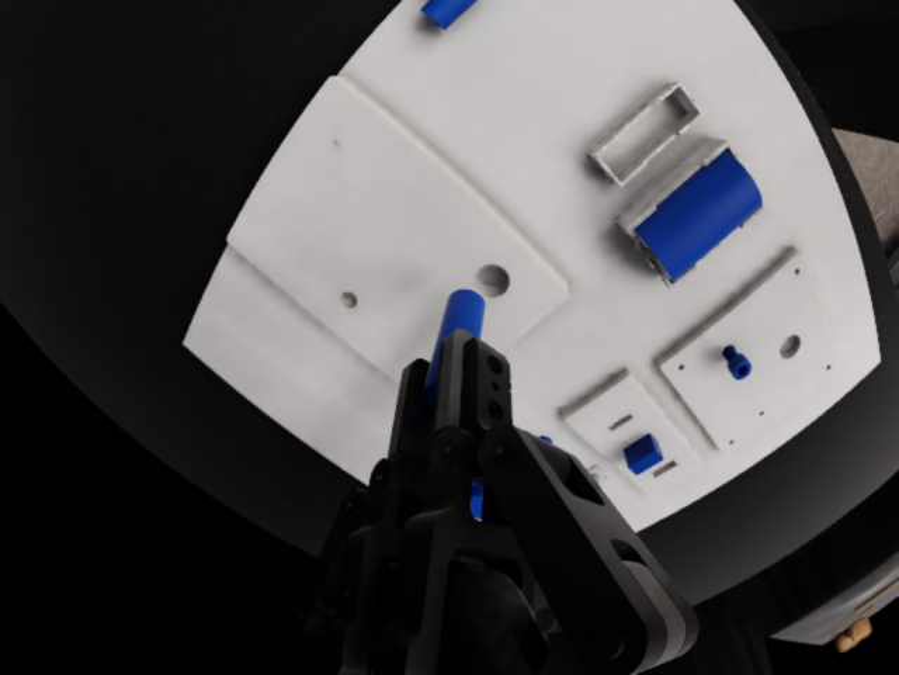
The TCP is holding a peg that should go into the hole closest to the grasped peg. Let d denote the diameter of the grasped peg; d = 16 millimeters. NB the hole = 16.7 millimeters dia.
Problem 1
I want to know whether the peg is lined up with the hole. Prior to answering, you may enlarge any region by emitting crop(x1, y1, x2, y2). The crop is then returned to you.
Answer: crop(390, 220, 540, 370)
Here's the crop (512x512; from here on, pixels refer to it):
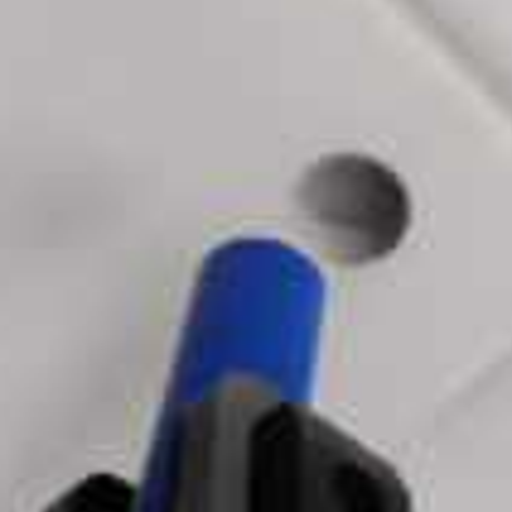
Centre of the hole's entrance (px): (347, 211)
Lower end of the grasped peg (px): (260, 287)
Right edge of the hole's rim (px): (408, 219)
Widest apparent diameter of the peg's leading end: 133 px
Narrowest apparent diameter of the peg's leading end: 100 px
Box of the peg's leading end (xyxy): [195, 234, 327, 337]
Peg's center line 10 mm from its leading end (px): (249, 341)
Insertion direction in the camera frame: [0.12, -0.51, 0.85]
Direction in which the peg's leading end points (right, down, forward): [0.16, -0.69, 0.70]
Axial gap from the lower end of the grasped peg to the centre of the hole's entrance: 25 mm
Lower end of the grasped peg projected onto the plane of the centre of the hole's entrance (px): (275, 209)
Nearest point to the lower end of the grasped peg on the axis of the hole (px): (341, 290)
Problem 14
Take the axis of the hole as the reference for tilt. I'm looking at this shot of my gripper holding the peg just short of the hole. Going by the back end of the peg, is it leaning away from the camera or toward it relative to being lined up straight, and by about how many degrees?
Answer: Away from the camera, 13.6°
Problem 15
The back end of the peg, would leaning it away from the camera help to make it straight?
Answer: No
